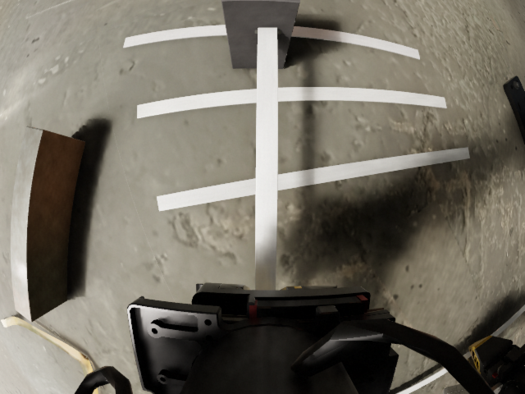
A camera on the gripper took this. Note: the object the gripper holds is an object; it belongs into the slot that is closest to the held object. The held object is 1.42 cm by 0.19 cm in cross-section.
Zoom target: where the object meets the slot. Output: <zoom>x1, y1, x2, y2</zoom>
<zoom>220, 0, 320, 100</zoom>
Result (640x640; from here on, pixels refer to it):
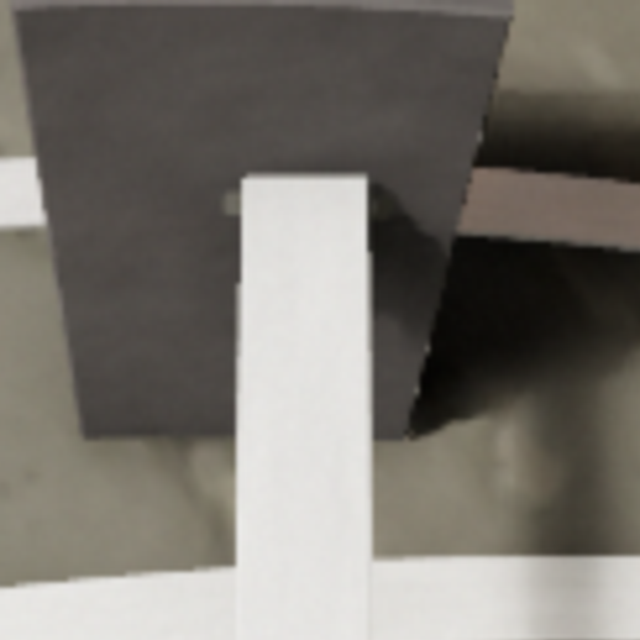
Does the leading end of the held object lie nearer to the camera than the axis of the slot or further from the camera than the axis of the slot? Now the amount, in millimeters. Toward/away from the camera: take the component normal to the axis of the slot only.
6 mm nearer
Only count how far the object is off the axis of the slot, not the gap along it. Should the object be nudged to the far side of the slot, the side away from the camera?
Yes
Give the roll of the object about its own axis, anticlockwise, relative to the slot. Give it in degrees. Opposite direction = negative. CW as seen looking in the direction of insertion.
+4
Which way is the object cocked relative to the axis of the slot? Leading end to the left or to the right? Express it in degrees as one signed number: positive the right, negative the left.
+1
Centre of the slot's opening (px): (308, 205)
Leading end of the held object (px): (305, 181)
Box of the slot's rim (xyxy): [238, 193, 379, 217]
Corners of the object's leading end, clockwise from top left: (242, 177), (368, 177), (367, 185), (243, 186)
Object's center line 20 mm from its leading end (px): (304, 322)
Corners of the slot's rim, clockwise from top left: (238, 193), (379, 198), (376, 217), (238, 213)
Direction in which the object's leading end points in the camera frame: [0.01, -1.00, -0.08]
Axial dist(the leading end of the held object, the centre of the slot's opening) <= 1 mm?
Yes
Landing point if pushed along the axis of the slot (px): (305, 177)
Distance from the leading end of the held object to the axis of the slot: 6 mm
